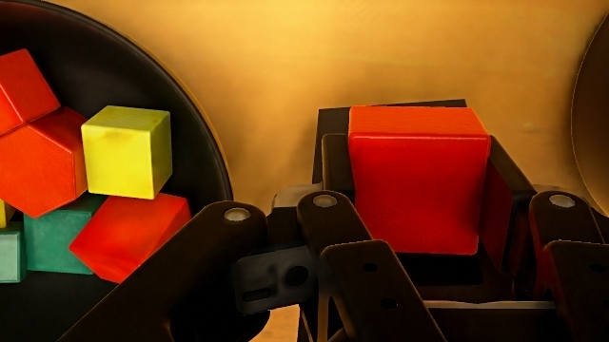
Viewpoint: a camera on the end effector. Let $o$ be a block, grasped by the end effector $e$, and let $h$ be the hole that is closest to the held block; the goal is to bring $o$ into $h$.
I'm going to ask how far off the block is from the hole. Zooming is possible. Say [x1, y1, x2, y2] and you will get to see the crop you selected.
[260, 70, 530, 340]
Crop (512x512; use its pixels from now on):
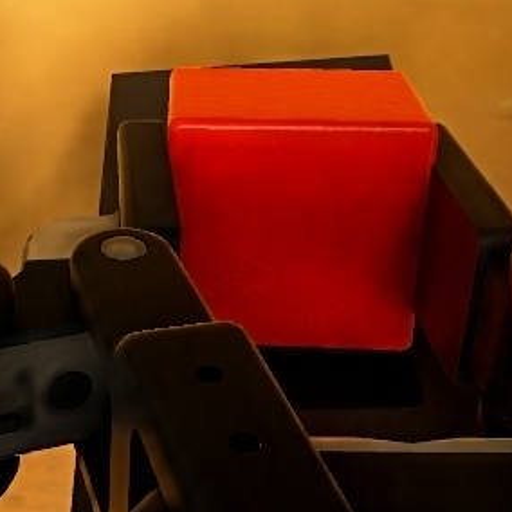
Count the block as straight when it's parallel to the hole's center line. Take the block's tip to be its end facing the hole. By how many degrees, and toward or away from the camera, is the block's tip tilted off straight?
15.9 degrees, toward the camera.
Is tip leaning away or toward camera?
toward
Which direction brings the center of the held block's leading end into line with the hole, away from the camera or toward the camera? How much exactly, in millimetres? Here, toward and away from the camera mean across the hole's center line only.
away, 0.2 mm
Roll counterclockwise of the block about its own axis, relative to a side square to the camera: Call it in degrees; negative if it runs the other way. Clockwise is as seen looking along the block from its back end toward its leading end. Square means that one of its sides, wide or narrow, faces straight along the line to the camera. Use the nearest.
6.4
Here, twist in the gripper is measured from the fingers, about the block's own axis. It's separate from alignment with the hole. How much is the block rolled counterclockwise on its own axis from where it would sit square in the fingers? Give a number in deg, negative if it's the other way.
-4.2
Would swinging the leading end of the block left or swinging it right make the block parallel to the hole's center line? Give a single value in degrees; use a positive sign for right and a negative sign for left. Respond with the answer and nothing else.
4.6
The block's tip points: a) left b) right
a
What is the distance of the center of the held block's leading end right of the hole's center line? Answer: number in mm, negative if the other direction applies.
0.6
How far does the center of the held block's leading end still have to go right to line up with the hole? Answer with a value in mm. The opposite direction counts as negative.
-0.6
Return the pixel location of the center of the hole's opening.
(276, 335)
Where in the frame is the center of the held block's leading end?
(279, 306)
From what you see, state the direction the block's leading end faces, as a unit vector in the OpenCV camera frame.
[0.01, 0.92, 0.40]
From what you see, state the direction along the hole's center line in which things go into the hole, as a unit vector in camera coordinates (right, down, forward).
[0.13, 0.77, 0.62]
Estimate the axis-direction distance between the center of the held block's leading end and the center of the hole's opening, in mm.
6.8 mm
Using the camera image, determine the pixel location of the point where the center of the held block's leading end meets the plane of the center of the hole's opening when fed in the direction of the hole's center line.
(280, 336)
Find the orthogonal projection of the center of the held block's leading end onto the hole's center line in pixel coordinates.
(276, 305)
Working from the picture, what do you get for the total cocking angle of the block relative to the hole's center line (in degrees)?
16.5°
